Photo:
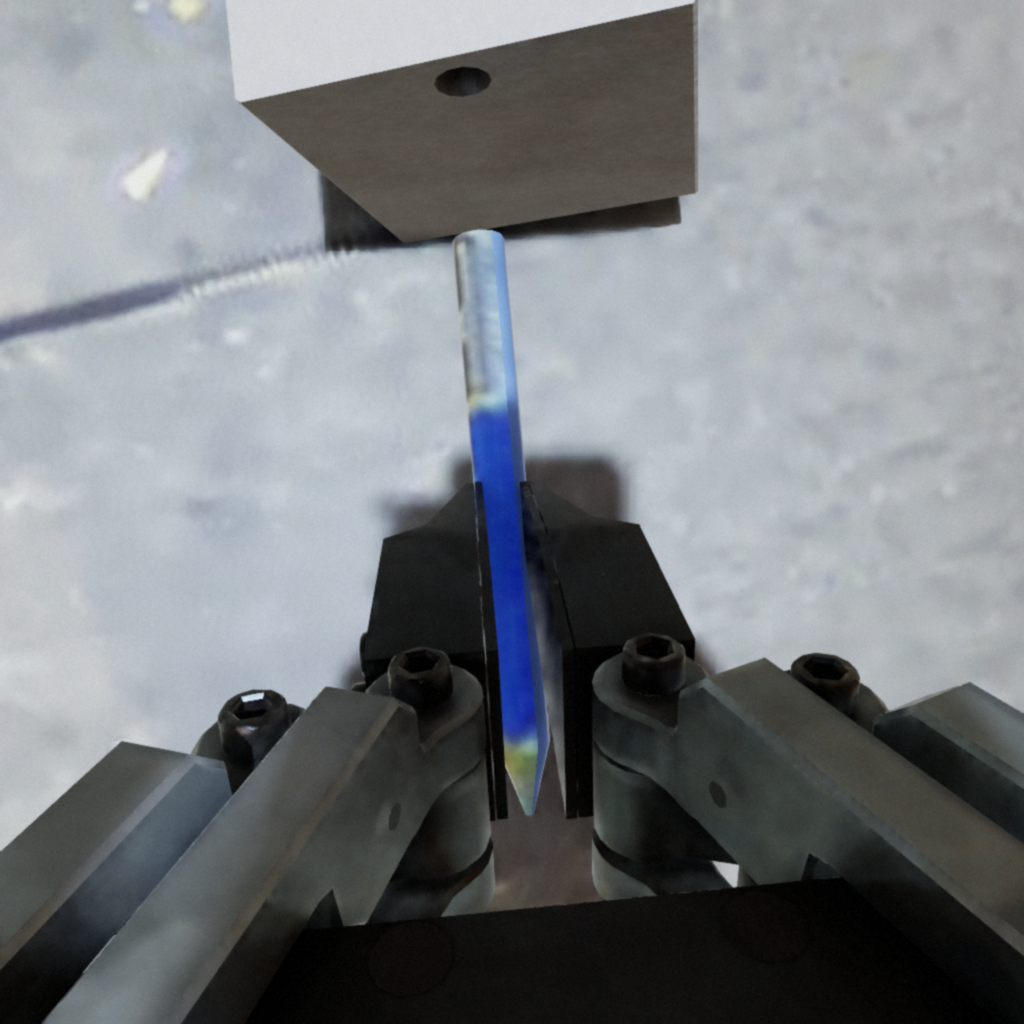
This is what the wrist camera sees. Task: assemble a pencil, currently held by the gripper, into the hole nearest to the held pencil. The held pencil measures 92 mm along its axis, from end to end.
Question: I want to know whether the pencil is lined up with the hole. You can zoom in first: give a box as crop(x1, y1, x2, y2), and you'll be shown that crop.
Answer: crop(210, 0, 680, 470)
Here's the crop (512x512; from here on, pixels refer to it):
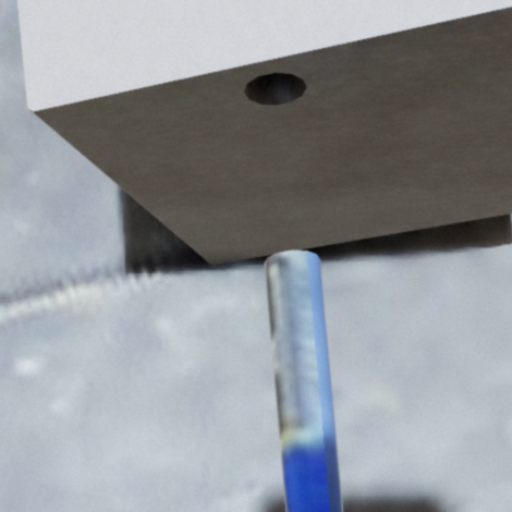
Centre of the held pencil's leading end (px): (292, 261)
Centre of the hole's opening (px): (275, 89)
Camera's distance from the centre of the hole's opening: 15.2 cm
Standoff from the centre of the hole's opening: 24.8 mm
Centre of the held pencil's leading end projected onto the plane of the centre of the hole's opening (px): (276, 95)
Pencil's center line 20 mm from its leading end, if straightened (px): (305, 395)
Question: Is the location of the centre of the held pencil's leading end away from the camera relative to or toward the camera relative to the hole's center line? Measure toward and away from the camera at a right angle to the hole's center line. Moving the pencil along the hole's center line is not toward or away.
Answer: Away
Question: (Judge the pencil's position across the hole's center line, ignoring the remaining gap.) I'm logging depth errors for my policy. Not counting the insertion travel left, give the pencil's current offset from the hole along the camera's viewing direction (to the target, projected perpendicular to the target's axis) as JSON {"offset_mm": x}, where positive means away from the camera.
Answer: {"offset_mm": 1.8}
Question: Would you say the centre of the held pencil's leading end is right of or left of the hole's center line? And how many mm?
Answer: 0.0 mm
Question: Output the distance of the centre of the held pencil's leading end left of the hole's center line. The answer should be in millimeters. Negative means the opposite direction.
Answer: 0.0
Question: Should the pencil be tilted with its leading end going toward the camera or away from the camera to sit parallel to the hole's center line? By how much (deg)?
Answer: 4° toward
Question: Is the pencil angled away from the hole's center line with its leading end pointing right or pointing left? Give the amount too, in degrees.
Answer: 0°
